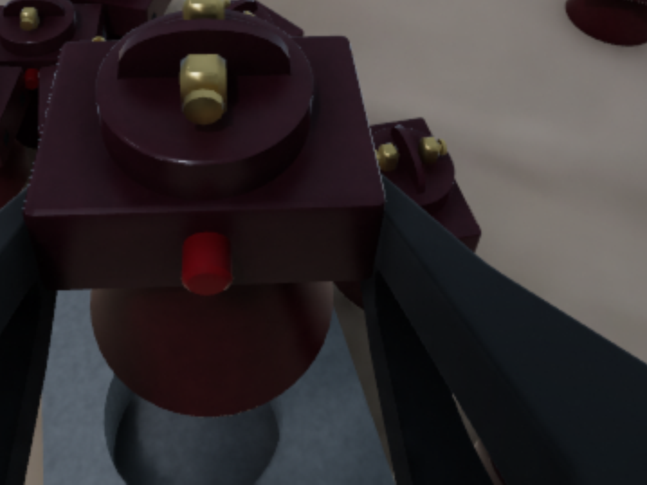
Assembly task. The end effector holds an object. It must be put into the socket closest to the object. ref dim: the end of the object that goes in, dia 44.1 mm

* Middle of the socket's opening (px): (194, 406)
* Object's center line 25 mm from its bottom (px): (209, 204)
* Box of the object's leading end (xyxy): [91, 188, 332, 419]
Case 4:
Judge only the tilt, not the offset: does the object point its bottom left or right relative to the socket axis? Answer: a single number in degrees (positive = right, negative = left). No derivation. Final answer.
0
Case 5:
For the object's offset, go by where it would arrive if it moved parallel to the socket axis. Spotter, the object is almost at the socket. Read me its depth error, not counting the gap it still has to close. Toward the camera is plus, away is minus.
+10.4 mm
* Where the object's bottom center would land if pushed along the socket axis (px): (219, 449)
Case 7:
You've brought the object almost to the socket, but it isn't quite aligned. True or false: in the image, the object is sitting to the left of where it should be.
False
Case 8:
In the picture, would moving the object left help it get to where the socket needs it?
Yes
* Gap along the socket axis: 73.4 mm
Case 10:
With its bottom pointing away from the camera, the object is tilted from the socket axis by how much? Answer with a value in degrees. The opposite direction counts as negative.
-1
